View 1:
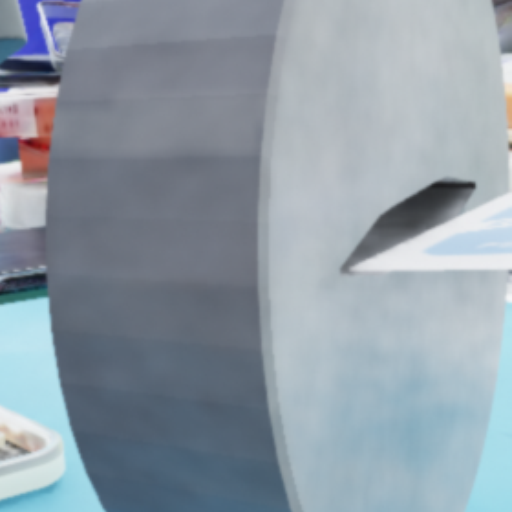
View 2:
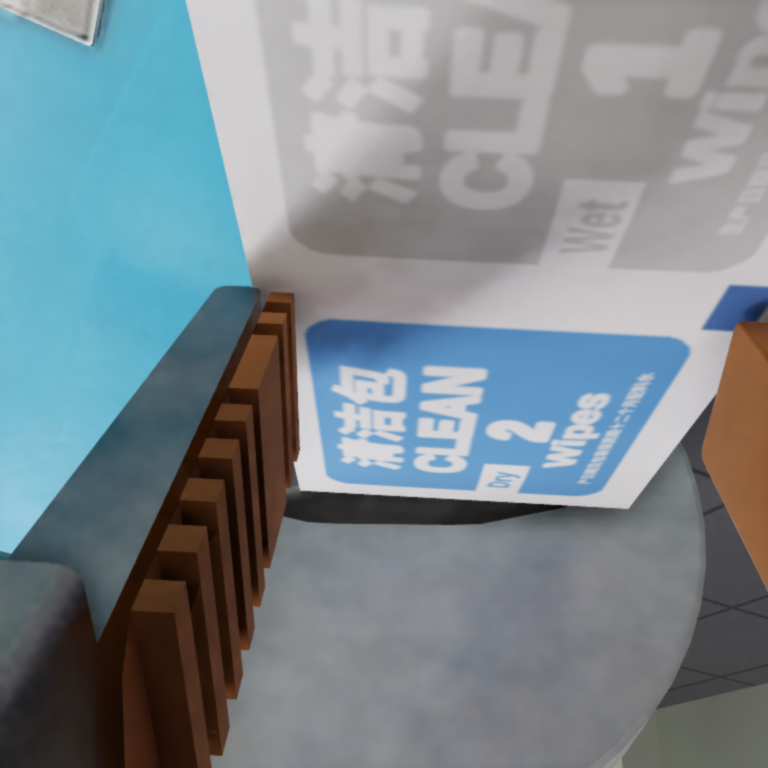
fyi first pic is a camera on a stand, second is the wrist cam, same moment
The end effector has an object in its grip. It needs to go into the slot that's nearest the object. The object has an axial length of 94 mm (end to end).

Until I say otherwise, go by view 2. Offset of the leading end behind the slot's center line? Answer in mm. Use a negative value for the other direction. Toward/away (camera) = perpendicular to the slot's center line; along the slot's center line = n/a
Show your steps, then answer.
View 2: leading end at [463, 498], slot at [394, 502]
View 1: leading end at [448, 222], slot at [416, 223]
Let g be the gap along the axis, d the offset away from view 2's camera, and s the offset to the right in view 2
s ≈ 9.7 mm
In view 2 it looks -1.5 mm out along the axis: 0.45 g + 0.89 d - 0.08 s = -1.5
In view 1 it looks 2.9 mm out along the axis: 0.96 g + 0.1 d - 0.25 s = 2.9
Solving: g = 5.9 mm, d = -3.8 mm
So: -3.8
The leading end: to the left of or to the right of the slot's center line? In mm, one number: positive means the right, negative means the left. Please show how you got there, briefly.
Leading end at [463, 498], slot at [394, 502]
Gap along the axis ≈ 6.0 mm
Pushed straight in, it lands at [464, 517]
Its miss has a component of 67.3 px to the right
Scale that way ≈ 6.93 px/mm
Offset = 67.3 / 6.93 = 9.7 mm
So: 9.7
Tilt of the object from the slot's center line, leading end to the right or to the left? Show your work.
Leading end at [463, 498]
50 mm back along its center line: [518, 277]
If it were straight, that would be at [447, 235]
The difference has a component of 60.8 px to the right
At about 11.95 px/mm, that's 60.8 / 11.95 = 5.1 mm
Its tail end leans asin(5.1 / 50) = 6° that way, so its leading end points to the left
So: Left
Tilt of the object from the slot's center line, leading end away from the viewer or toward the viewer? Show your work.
Leading end at [463, 498]
50 mm back along its center line: [518, 277]
If it were straight, that would be at [447, 235]
The difference has a component of 47.5 px toward the viewer
At about 8.76 px/mm, that's 47.5 / 8.76 = 5.4 mm
Its tail end leans asin(5.4 / 50) = 6° that way, so its leading end points away from the viewer
So: Away
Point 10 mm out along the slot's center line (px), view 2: [387, 469]
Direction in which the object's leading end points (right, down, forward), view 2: [0.00, 0.49, 0.87]
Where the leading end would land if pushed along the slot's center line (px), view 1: [386, 220]
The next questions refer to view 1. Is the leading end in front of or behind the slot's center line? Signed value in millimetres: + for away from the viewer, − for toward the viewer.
-10.4
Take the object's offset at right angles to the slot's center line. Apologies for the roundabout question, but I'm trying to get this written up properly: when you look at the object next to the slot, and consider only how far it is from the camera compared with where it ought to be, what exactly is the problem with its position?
It's too close to the camera
